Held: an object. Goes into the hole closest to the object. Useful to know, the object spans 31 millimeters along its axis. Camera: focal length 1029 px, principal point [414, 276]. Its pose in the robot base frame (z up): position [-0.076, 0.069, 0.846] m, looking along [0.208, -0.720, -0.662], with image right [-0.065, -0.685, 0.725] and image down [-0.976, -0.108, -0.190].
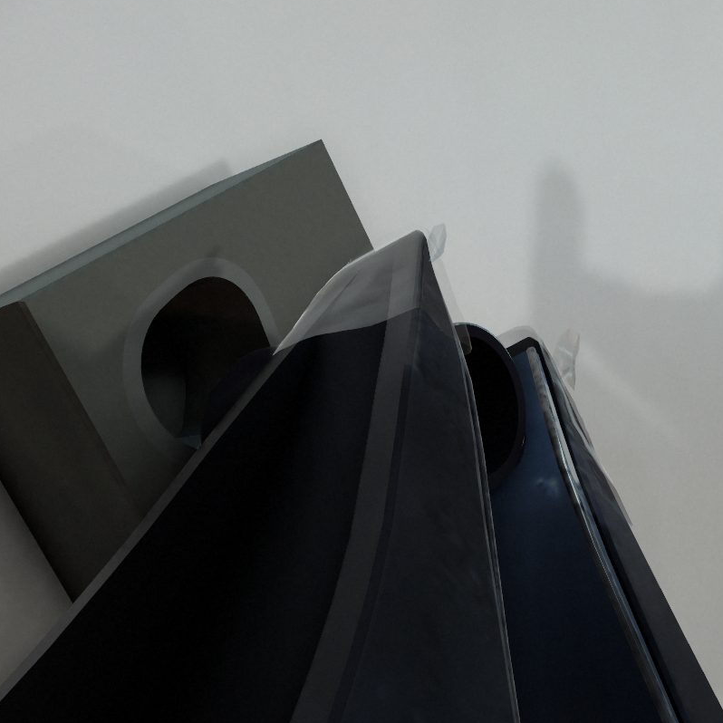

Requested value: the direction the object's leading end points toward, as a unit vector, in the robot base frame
[0.01, 0.00, -1.00]
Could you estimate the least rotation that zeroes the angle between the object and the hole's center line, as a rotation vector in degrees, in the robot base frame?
[0, 0, 0]
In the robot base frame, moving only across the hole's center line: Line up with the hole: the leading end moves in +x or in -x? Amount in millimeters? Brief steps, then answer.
Move down in the image ≈ -7.9 mm, along [-0.98, -0.17, 0.00]
Move away from the camera ≈ 0.9 mm, along [0.17, -0.98, 0.00]
x: -7.9 × -0.98 + 0.9 × 0.17 = 7.9 mm
Answer: +x, 7.9 mm
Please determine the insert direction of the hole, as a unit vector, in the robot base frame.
[0.00, 0.00, -1.00]
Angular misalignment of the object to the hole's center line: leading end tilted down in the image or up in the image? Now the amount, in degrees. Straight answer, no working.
0°
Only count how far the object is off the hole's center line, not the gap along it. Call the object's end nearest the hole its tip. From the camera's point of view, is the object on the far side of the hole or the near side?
The near side
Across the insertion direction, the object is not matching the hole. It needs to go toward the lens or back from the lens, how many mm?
Back from the lens, 0.9 mm.
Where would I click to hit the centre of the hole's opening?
[214, 362]
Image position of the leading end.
[257, 427]
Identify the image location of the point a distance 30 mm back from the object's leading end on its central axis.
[471, 397]
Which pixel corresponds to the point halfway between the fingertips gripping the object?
[430, 321]
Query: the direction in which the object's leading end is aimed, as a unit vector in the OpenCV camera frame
[-0.73, 0.18, 0.66]
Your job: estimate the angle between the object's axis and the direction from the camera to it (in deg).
39°
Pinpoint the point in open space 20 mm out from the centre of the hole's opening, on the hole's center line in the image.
[333, 335]
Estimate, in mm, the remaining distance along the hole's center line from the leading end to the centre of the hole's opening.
6.8 mm
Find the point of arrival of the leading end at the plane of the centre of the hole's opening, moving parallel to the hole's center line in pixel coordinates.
[219, 432]
